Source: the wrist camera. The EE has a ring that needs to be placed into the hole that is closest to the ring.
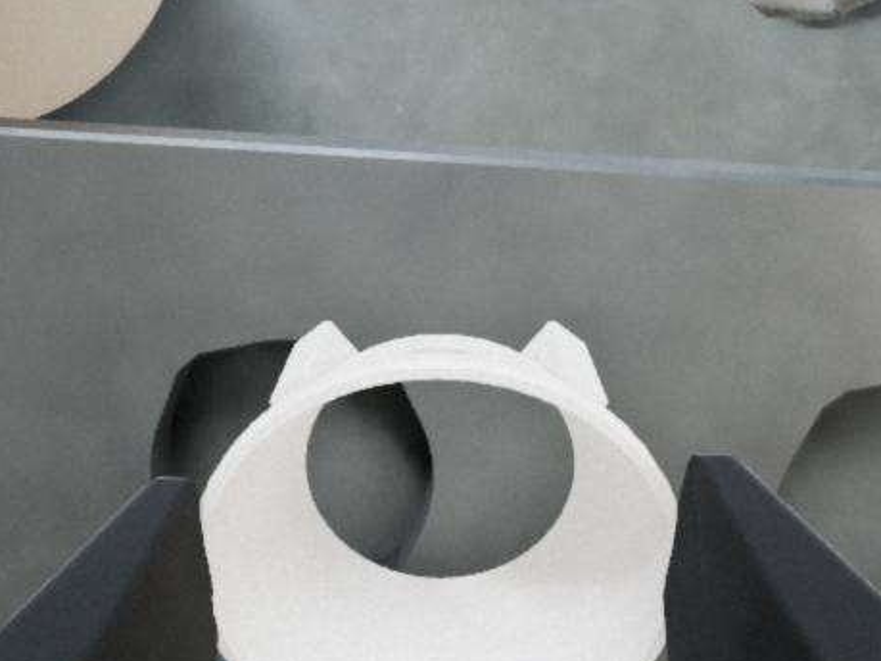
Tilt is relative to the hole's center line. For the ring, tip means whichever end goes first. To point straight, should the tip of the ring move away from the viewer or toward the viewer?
away

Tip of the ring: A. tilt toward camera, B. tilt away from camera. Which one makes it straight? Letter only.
B

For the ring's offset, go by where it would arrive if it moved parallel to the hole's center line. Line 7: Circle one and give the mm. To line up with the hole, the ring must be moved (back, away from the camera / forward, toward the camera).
Back, away from the camera, 15 mm

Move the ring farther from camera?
Yes

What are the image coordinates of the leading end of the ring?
x=439, y=471

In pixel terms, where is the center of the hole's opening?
x=292, y=478

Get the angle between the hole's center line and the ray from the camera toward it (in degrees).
22 degrees

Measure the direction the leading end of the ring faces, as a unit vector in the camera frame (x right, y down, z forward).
[0.02, -0.52, 0.85]

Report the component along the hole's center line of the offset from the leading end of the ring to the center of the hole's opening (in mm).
30 mm

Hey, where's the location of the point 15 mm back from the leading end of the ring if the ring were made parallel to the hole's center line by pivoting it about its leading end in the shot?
x=442, y=536

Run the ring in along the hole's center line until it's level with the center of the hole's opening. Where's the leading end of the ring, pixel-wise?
x=436, y=386
